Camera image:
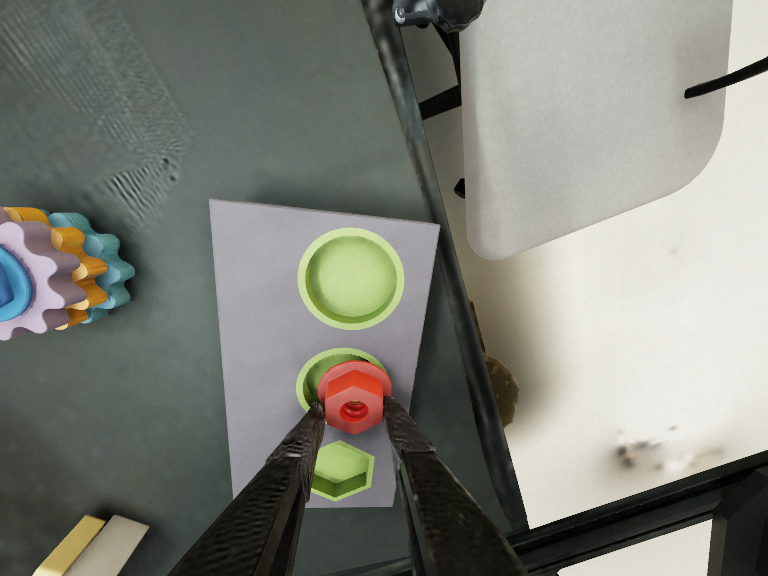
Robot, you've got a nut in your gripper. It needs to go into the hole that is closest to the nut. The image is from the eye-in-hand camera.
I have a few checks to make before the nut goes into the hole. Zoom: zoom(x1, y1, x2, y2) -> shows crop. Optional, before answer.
zoom(250, 270, 450, 470)
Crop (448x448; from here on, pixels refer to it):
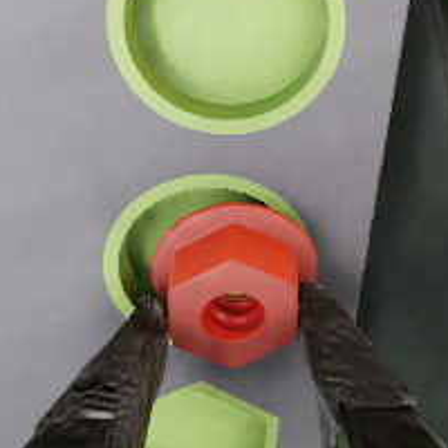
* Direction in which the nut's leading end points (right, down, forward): [-0.07, -0.37, 0.93]
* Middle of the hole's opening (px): [209, 266]
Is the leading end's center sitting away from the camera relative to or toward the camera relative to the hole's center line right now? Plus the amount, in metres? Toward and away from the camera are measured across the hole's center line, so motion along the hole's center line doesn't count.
Toward, 0.0017 m
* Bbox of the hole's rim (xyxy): [118, 187, 298, 338]
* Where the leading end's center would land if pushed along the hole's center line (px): [236, 260]
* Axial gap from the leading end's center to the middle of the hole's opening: 0.0022 m
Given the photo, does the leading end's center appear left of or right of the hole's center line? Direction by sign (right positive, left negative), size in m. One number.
0.0056
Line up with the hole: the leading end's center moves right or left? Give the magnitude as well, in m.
Left, 0.0056 m
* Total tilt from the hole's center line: 5°
